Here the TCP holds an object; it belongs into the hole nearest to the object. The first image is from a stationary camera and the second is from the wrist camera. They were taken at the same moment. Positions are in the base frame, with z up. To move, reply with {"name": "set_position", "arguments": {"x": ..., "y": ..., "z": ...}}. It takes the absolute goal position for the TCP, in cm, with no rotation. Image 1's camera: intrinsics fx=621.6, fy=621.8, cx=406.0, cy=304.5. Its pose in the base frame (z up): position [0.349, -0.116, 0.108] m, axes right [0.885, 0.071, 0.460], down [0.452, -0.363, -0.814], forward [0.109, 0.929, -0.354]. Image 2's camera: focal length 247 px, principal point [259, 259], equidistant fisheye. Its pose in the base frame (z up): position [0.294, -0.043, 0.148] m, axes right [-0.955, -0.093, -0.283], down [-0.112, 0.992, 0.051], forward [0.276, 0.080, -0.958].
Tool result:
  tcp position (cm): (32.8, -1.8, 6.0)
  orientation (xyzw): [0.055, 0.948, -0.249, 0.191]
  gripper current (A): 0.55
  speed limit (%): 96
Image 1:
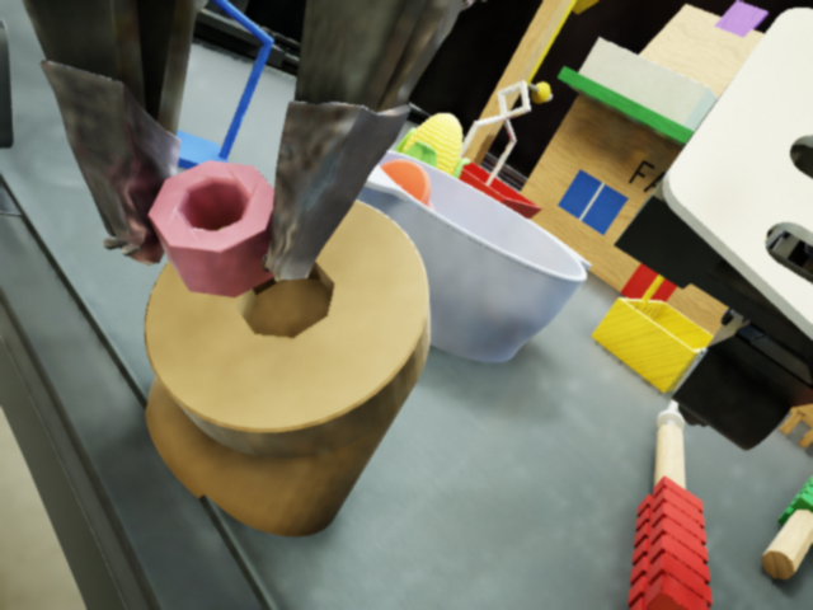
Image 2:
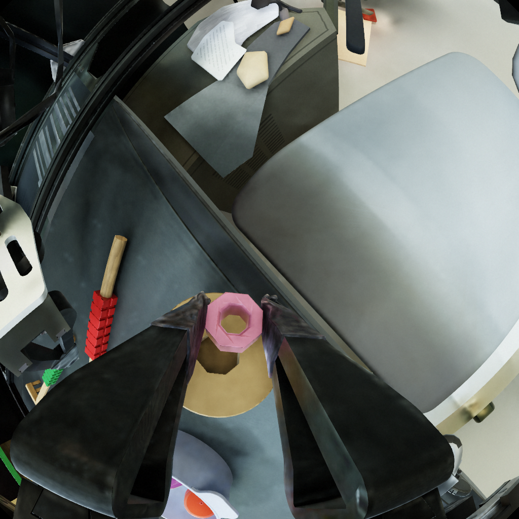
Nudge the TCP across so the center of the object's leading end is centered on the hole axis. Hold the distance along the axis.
{"name": "set_position", "arguments": {"x": 33.0, "y": -1.3, "z": 6.5}}
